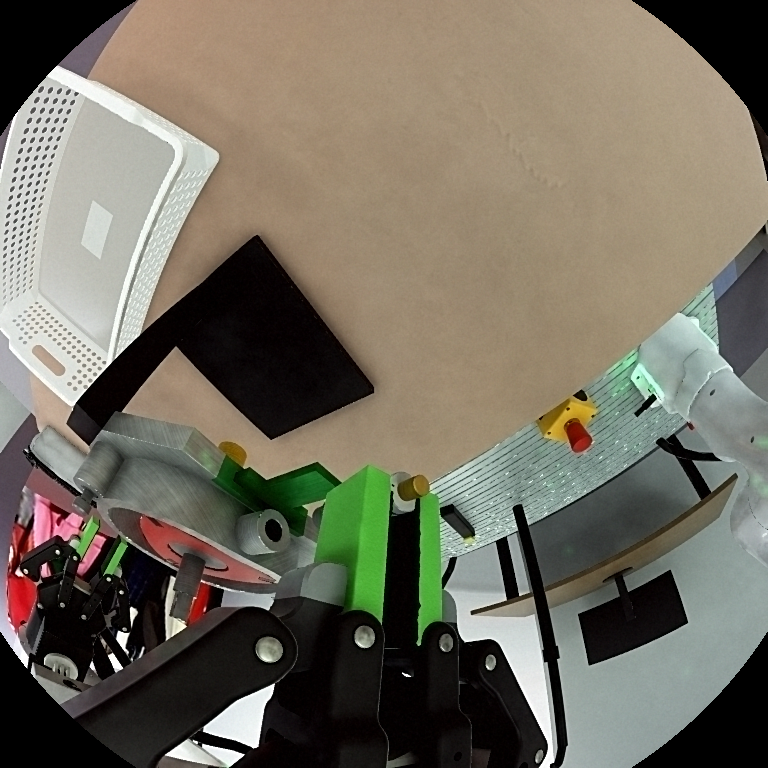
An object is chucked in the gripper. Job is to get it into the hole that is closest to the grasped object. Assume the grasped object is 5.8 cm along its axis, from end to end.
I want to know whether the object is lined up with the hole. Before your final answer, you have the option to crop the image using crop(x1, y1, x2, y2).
crop(230, 490, 340, 600)
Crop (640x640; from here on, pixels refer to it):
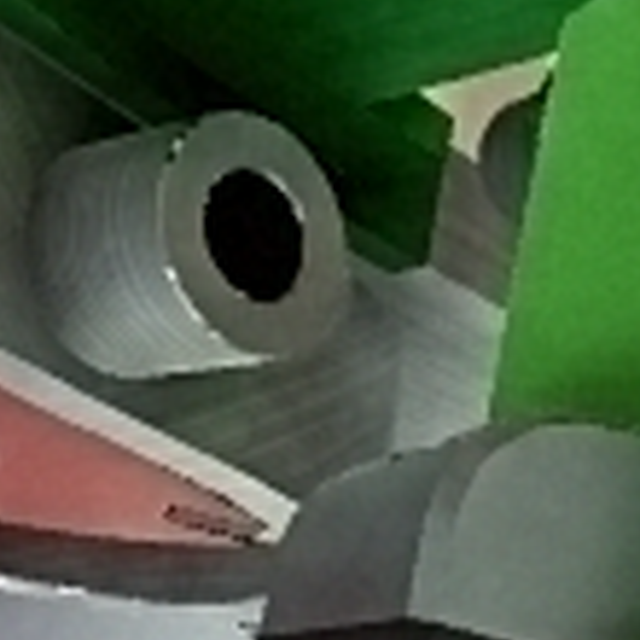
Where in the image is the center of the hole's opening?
[257, 233]
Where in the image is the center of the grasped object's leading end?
[540, 166]
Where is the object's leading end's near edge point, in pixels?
[479, 183]
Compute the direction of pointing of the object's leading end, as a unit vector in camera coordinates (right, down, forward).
[-0.60, 0.47, 0.64]
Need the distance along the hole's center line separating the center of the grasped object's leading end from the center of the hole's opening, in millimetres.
27 mm
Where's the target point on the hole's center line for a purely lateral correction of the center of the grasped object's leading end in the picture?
[522, 168]
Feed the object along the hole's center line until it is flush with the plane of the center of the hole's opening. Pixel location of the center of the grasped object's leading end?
[276, 231]
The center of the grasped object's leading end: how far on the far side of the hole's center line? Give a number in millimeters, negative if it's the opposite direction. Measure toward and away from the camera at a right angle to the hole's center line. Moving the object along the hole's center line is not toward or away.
+2
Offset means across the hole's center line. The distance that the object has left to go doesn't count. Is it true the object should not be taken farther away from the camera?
Yes
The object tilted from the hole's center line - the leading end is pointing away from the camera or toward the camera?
away
